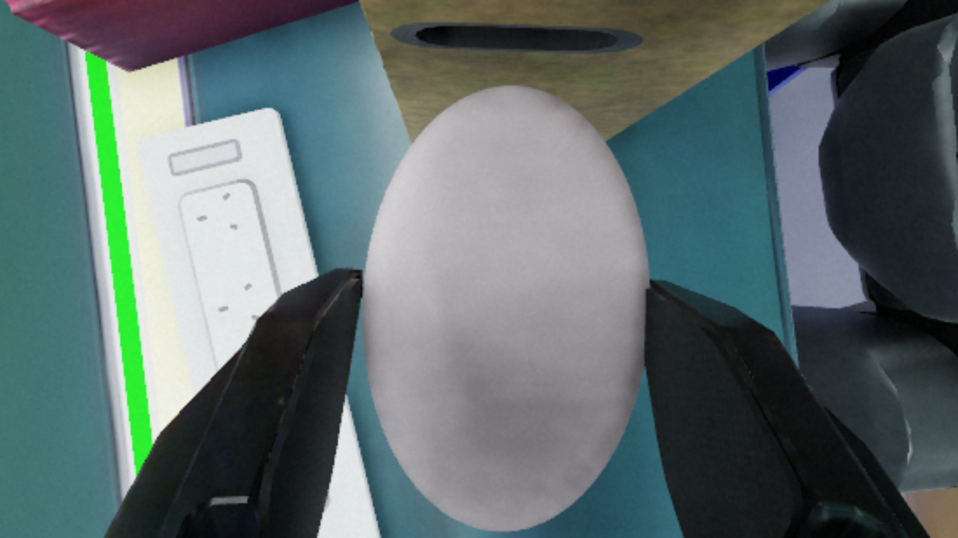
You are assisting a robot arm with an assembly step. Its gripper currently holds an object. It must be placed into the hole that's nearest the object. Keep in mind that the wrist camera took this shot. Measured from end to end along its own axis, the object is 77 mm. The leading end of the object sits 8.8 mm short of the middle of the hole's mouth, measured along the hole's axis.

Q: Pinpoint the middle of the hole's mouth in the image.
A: (516, 38)
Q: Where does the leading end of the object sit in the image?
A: (515, 86)
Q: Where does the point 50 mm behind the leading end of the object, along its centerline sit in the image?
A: (504, 364)
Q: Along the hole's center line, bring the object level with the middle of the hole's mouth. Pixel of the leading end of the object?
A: (516, 38)
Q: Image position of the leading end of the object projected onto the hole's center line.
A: (515, 86)
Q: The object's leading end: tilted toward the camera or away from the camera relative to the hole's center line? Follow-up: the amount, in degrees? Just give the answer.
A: away, 7°
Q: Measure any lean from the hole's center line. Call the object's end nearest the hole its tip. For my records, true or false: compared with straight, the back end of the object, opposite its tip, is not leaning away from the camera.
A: True
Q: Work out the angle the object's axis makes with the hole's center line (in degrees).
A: 7°
